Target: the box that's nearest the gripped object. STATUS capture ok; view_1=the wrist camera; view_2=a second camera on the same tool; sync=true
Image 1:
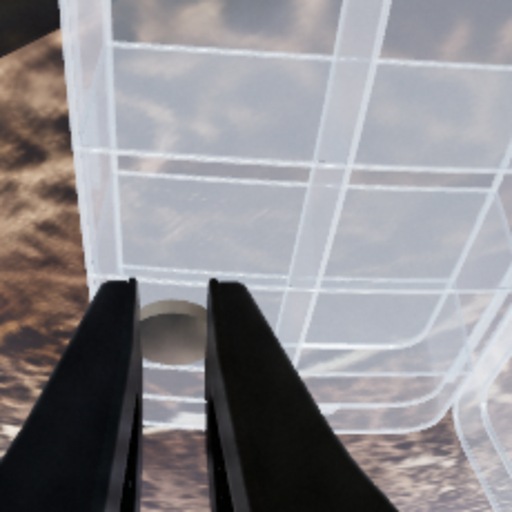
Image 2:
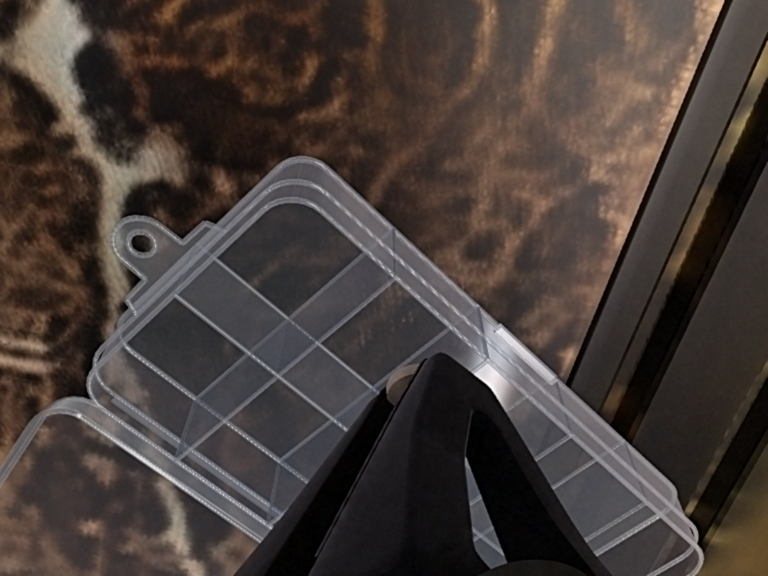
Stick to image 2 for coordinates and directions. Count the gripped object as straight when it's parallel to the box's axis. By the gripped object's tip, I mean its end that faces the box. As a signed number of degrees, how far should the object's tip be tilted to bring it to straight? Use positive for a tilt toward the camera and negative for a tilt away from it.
-8°

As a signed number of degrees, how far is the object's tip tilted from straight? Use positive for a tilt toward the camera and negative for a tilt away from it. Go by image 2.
+8°

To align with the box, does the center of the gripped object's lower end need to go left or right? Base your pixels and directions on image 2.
Right

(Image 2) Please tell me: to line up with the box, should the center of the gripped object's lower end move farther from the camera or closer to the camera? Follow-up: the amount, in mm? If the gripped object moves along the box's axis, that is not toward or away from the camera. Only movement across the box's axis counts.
Farther, 17.0 mm

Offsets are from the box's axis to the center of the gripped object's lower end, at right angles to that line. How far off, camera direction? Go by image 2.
17.0 mm too close to the camera.
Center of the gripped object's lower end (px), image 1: (173, 320)
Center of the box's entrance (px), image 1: (207, 228)
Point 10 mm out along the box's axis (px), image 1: (203, 295)
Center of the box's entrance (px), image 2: (469, 441)
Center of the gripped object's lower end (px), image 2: (418, 382)
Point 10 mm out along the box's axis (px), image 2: (473, 477)
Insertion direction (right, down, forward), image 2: [0.01, -0.51, 0.86]
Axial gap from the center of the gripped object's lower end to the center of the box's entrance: 2.1 mm
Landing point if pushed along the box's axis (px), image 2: (417, 376)
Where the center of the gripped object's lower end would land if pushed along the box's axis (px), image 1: (174, 308)
